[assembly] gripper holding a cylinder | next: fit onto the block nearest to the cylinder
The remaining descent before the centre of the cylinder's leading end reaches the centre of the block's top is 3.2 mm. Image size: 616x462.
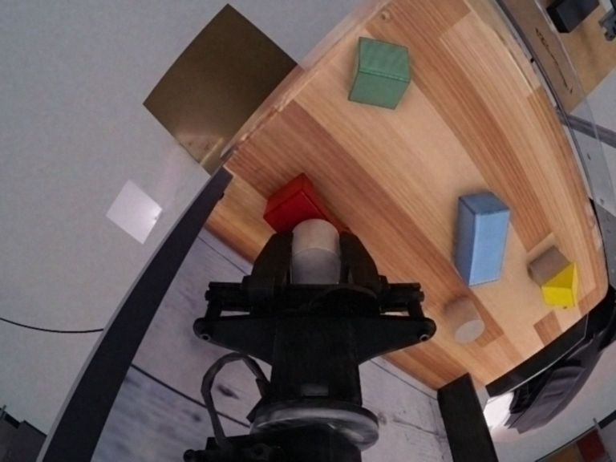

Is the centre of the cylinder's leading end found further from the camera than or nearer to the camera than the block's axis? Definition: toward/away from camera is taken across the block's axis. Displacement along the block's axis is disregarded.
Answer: Nearer
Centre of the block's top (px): (313, 240)
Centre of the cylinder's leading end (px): (315, 240)
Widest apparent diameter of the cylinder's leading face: 49 px
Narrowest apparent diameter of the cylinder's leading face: 41 px
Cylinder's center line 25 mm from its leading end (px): (315, 266)
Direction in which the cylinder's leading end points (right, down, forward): [0.02, -0.51, 0.86]
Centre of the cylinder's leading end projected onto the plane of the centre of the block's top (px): (314, 237)
